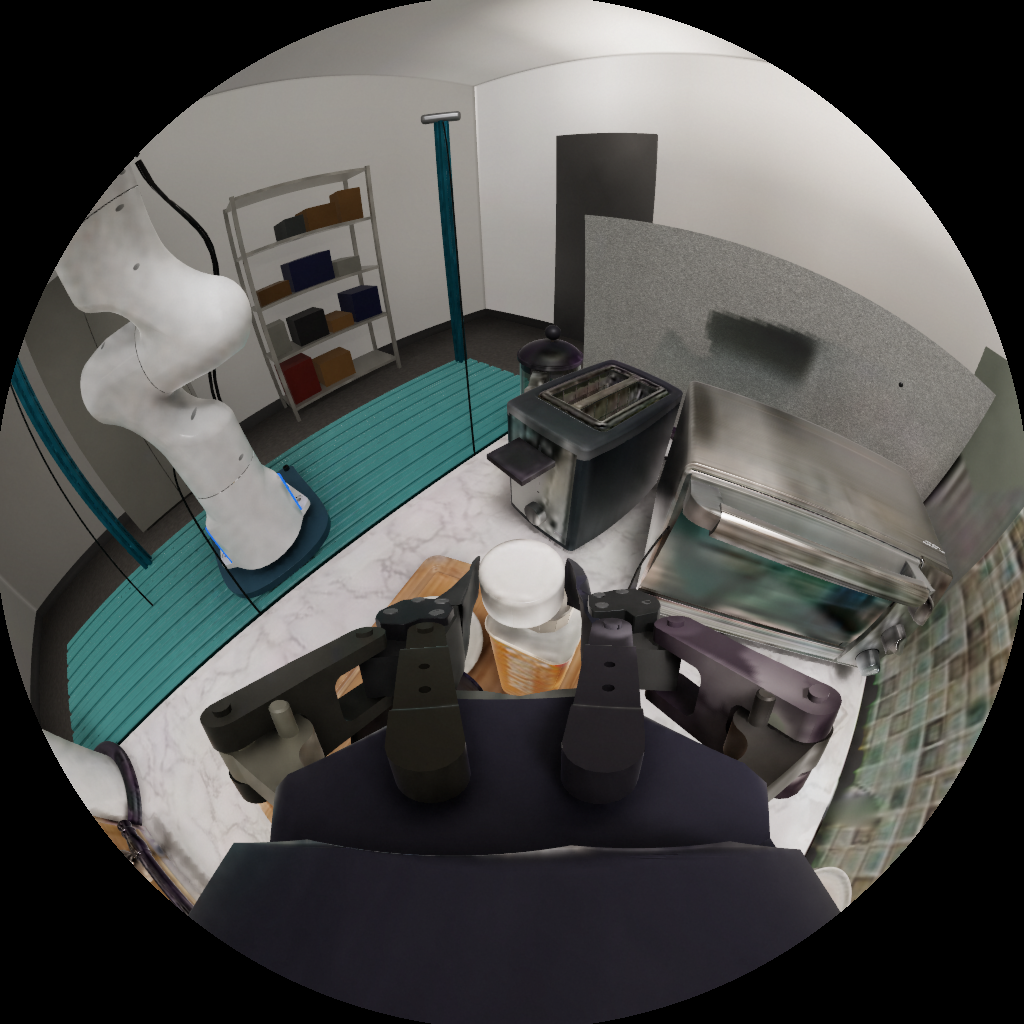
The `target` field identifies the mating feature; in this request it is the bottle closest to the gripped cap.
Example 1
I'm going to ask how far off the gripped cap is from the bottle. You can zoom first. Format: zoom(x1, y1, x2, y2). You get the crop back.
zoom(390, 510, 600, 720)
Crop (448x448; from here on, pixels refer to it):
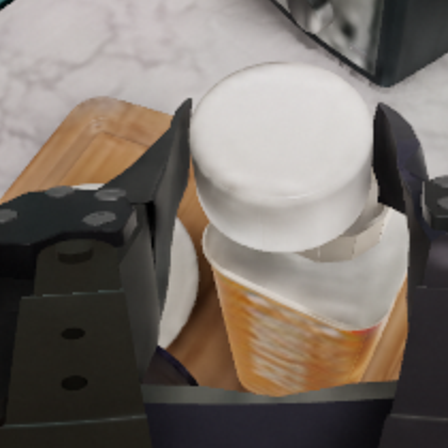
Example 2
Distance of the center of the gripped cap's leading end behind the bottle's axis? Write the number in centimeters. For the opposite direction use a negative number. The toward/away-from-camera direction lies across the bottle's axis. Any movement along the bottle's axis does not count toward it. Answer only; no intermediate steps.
-1.39
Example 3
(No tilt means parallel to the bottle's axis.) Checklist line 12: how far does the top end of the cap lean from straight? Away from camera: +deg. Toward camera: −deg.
7°
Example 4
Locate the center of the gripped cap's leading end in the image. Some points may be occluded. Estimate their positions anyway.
(283, 180)
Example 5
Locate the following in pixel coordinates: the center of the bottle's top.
(332, 179)
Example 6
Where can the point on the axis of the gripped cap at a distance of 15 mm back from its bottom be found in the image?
(282, 141)
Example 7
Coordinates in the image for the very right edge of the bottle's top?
(398, 182)
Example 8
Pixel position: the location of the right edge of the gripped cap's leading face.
(371, 183)
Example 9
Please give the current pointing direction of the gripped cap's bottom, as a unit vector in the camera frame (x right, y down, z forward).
[0.04, 0.76, 0.65]
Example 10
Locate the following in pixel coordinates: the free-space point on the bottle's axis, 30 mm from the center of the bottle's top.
(338, 120)
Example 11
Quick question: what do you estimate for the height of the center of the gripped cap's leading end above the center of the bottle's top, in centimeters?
2.31
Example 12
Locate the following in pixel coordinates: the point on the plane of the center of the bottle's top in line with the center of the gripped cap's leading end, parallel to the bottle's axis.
(283, 221)
